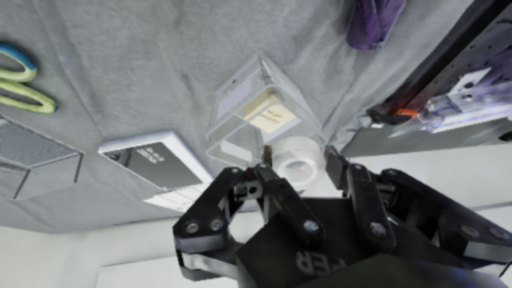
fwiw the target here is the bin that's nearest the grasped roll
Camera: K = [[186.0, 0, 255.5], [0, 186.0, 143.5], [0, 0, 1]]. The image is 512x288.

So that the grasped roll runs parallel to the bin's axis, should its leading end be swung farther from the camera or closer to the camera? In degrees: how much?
21 degrees closer
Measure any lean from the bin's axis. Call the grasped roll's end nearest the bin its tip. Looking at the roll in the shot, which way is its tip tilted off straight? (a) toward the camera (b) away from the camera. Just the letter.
b
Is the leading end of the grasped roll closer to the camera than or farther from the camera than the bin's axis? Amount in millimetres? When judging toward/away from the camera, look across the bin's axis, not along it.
1.0 mm closer
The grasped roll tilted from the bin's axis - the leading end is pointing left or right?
Right
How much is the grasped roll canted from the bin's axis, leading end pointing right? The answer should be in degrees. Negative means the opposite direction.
3
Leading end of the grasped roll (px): (294, 158)
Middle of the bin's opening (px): (268, 148)
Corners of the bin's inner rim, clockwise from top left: (204, 154), (277, 101), (328, 142), (264, 174)
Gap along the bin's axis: 18.9 mm
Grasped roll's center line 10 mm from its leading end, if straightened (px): (296, 167)
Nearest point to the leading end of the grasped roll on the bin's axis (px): (272, 163)
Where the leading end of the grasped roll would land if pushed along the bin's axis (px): (289, 142)
